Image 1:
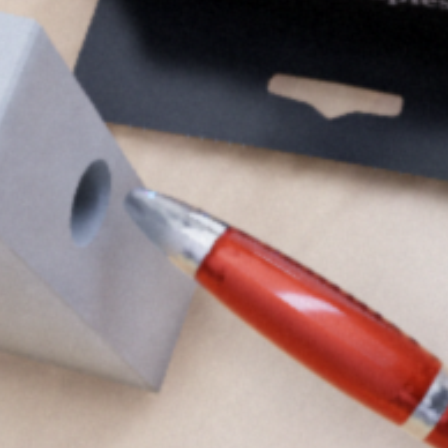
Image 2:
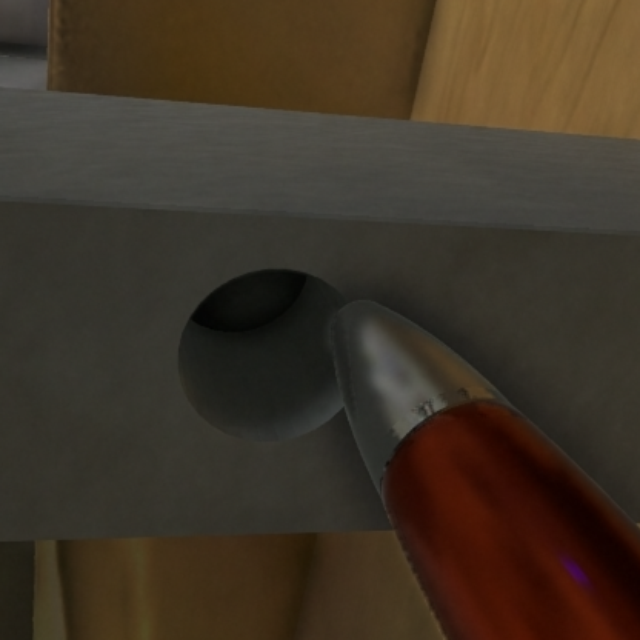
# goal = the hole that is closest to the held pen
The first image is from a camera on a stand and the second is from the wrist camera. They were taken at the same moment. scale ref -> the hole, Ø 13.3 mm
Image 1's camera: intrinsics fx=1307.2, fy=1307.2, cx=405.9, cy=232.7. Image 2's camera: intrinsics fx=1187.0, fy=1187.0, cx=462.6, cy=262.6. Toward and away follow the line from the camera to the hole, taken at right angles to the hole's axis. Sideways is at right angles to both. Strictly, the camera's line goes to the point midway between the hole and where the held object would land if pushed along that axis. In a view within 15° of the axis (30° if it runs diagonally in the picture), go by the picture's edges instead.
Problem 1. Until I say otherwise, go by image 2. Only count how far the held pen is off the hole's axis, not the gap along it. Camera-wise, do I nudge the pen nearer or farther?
farther
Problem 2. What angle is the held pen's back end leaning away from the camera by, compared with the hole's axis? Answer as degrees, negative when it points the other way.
22
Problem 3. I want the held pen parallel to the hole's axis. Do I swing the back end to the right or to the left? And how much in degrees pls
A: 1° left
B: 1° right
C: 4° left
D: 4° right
C
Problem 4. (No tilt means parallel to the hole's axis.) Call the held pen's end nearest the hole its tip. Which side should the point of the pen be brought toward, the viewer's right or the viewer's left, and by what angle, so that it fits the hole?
The viewer's right, 4°
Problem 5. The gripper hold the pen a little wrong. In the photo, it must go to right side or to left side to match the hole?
Left side
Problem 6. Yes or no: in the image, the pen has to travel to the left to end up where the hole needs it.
Yes
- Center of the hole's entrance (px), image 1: (91, 203)
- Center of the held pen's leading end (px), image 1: (128, 195)
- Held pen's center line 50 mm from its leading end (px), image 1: (406, 383)
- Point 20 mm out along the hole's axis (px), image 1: (221, 235)
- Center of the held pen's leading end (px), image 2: (354, 319)
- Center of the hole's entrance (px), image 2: (273, 357)
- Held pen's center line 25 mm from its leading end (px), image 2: (540, 582)
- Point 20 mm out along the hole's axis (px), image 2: (323, 482)
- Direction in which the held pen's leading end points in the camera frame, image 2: [-0.47, -0.54, 0.70]
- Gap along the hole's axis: 3.0 mm
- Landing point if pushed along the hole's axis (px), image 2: (345, 306)
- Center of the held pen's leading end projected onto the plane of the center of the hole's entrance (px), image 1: (109, 191)
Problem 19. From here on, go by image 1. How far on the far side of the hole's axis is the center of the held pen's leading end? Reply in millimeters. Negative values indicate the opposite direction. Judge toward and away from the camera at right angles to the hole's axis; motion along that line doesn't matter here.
5.8
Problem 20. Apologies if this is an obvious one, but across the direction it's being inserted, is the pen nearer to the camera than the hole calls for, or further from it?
further
